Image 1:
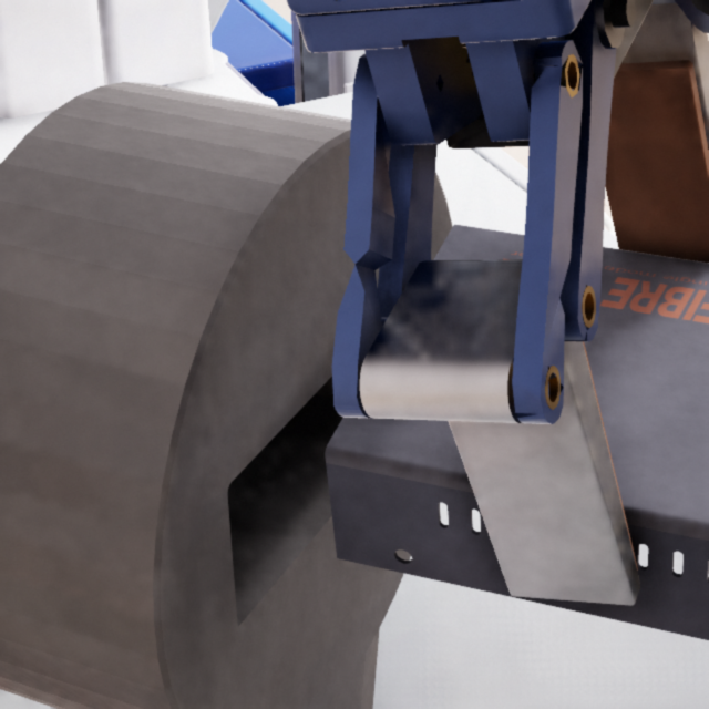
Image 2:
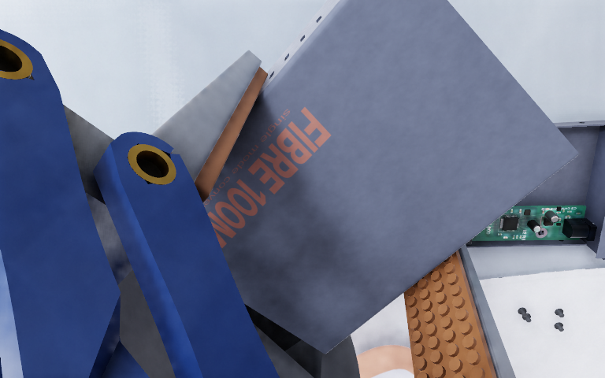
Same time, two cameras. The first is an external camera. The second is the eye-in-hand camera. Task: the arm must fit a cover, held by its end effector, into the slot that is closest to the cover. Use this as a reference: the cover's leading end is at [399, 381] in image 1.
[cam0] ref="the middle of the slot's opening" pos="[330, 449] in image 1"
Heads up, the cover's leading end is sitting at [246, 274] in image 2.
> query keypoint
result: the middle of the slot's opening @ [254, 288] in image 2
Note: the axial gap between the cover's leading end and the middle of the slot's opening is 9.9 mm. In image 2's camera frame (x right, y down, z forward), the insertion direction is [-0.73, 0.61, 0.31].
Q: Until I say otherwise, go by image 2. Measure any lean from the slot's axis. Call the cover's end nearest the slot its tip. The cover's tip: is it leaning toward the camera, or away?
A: away

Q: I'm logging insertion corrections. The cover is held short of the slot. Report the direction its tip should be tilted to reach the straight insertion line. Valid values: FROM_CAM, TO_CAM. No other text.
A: TO_CAM

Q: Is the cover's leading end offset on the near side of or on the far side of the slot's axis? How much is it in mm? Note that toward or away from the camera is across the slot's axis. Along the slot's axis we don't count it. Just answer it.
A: 15 mm to the near side

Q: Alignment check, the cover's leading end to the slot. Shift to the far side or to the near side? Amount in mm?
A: 15 mm to the far side

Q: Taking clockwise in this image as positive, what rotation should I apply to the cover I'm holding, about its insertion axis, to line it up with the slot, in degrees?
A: +8°

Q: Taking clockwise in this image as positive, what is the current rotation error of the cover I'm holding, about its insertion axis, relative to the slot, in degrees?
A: -8°

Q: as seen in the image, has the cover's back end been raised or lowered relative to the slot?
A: it's been raised.
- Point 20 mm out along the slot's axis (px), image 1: [425, 473]
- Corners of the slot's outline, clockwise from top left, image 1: [412, 290], [414, 418], [237, 627], [227, 486]
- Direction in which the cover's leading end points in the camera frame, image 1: [-0.93, -0.17, 0.33]
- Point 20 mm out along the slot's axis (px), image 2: [293, 258]
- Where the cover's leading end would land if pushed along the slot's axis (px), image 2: [226, 290]
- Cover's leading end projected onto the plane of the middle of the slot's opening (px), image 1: [352, 370]

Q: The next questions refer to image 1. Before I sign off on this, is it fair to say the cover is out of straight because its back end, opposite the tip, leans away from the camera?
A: Yes

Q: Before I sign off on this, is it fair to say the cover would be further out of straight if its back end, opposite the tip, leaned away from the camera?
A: Yes

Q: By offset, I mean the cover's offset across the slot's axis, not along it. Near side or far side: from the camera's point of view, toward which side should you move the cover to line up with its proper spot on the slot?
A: Near side
